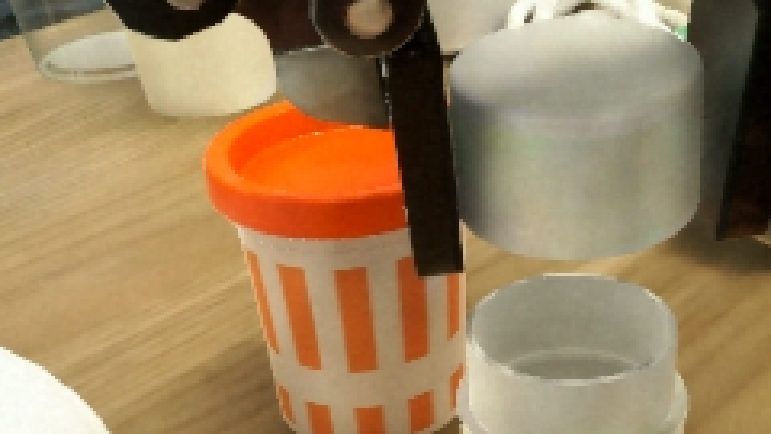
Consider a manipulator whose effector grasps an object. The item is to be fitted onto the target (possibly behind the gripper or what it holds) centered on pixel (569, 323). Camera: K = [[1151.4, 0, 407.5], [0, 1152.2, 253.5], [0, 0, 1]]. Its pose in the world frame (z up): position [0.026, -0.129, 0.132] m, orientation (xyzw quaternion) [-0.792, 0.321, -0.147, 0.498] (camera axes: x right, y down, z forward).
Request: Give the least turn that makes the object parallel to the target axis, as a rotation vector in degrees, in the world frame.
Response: [-3, 3, 0]
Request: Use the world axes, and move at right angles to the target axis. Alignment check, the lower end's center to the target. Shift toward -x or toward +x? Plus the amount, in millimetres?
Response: 3.3 mm -x
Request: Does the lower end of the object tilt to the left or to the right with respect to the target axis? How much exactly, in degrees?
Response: 0°
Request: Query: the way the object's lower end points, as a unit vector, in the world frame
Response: [0.06, 0.05, -1.00]
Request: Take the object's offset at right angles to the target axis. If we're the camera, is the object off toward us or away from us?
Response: away from us
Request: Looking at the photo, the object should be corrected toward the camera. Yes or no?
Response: Yes
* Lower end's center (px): (575, 196)
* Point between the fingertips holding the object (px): (573, 219)
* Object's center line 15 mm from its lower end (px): (573, 95)
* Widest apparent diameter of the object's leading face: 242 px
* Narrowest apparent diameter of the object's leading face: 120 px
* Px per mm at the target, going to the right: 7.2
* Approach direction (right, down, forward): [0.09, 0.88, 0.46]
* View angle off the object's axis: 61°
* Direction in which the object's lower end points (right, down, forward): [0.10, 0.84, 0.53]
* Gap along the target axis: 18.1 mm
